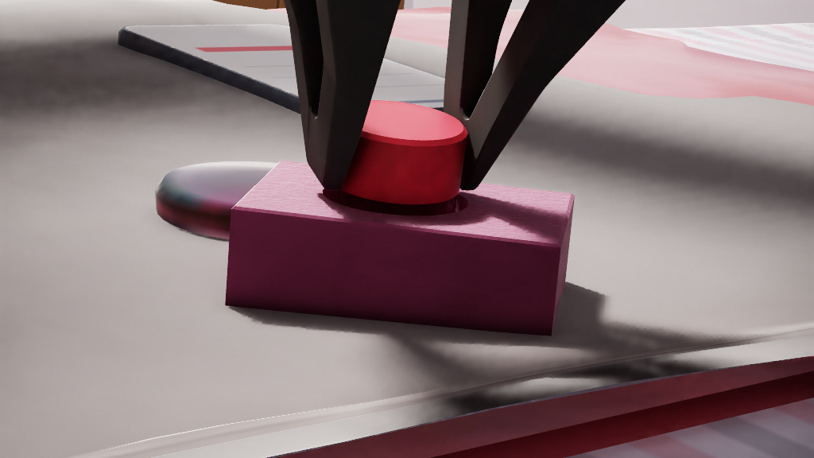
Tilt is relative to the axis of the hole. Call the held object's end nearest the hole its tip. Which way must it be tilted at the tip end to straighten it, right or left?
right
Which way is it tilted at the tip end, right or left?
left
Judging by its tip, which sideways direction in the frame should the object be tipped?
Right
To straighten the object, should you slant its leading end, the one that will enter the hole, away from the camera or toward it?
toward
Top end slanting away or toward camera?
toward
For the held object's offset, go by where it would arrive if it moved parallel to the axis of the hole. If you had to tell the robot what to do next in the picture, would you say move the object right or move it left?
I'd say move it right.
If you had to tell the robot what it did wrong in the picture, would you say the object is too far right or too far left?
I'd say it's too far left.
